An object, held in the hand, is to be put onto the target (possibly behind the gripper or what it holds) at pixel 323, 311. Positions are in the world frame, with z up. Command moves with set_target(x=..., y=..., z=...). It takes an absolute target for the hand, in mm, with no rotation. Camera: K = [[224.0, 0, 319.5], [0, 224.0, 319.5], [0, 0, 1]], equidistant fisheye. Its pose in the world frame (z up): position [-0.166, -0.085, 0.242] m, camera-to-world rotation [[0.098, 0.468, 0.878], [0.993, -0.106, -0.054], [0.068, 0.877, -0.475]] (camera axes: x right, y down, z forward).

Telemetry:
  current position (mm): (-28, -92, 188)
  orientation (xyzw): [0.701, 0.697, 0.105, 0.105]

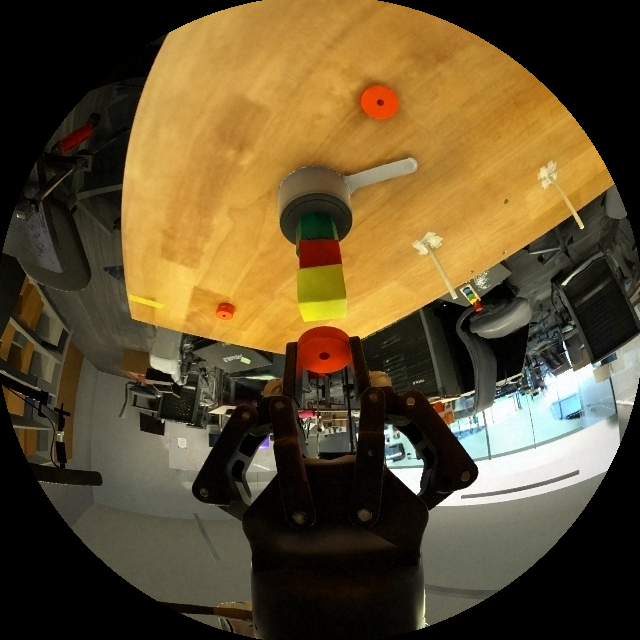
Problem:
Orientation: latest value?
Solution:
[0.701, 0.697, 0.105, 0.105]
